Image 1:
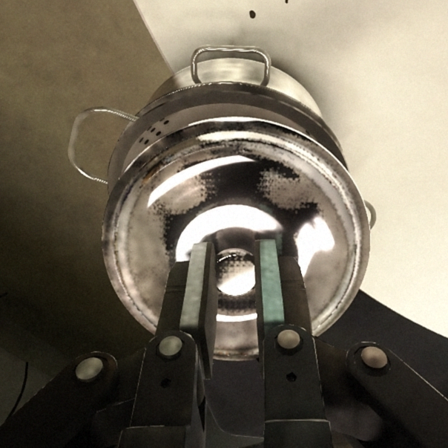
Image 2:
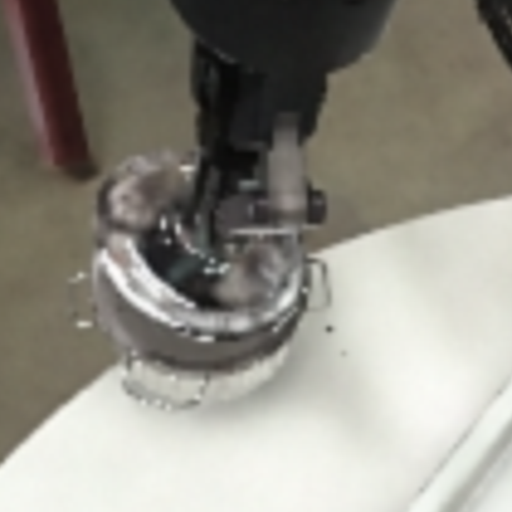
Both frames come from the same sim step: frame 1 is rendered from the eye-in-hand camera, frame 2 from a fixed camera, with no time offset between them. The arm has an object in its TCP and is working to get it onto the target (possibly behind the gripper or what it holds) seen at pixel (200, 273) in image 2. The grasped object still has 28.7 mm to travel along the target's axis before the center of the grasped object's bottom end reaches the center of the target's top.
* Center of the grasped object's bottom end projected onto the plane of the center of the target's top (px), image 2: (205, 281)
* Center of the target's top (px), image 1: (228, 199)
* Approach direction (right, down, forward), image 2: [-0.05, 0.42, 0.91]
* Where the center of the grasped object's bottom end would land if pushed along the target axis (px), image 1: (238, 197)
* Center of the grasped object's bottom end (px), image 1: (235, 249)
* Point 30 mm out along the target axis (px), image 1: (224, 254)
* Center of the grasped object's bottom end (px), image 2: (203, 243)
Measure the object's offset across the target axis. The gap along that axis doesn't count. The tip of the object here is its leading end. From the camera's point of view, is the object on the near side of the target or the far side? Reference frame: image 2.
The near side.
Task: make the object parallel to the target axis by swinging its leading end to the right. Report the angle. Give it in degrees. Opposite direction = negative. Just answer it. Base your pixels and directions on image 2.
20.7
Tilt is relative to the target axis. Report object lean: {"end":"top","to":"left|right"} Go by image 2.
{"end":"top","to":"right"}
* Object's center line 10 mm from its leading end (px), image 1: (235, 262)
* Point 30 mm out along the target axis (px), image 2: (198, 234)
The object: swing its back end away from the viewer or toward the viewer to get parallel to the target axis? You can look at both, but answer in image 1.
Away
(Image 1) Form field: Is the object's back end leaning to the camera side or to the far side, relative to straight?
The back end leans 20.7° to the camera side.
